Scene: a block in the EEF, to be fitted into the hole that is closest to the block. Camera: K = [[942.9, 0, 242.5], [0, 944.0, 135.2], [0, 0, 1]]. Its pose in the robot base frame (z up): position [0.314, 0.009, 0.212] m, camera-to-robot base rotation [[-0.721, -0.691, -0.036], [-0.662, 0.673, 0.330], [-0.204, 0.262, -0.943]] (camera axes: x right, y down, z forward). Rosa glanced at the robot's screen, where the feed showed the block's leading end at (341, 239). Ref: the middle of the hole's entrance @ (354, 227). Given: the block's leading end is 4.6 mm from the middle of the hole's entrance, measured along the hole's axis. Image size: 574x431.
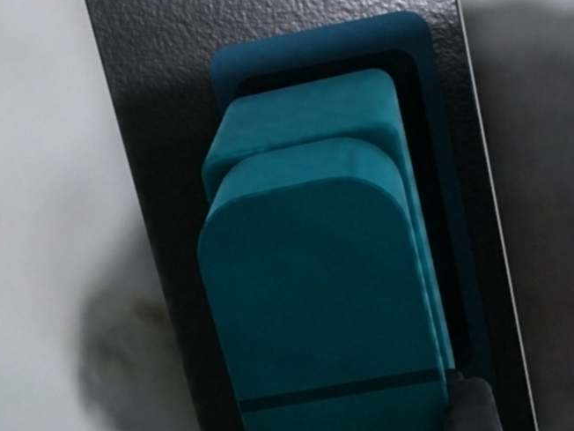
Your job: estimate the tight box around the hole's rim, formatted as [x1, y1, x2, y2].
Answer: [229, 45, 475, 388]
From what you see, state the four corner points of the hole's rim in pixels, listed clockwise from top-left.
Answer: (229, 81), (412, 45), (475, 370), (303, 388)
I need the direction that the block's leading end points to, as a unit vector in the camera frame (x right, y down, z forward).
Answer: [0.11, -0.27, 0.96]
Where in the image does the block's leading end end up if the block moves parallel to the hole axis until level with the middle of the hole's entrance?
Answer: (344, 230)
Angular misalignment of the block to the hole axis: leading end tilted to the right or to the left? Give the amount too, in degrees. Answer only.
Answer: Left, 5°
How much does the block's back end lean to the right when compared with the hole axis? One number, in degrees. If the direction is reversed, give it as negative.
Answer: 5
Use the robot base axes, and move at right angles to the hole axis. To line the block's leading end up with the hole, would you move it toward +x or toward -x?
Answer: -x
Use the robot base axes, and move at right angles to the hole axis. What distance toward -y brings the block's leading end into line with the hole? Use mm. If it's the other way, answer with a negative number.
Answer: 2.0
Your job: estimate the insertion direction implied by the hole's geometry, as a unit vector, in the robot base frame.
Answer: [0.00, 0.00, -1.00]
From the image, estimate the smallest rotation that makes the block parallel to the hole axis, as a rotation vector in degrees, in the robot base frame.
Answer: [-4, 4, 0]
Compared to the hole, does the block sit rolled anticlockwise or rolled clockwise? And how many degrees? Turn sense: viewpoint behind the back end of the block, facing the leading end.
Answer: Anticlockwise, 1°
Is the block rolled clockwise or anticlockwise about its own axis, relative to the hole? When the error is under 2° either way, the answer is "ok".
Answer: ok
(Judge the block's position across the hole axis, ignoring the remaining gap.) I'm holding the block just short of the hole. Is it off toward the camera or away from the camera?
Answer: It's off away from the camera.
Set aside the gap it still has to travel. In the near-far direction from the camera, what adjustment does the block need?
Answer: Move it nearer the camera.
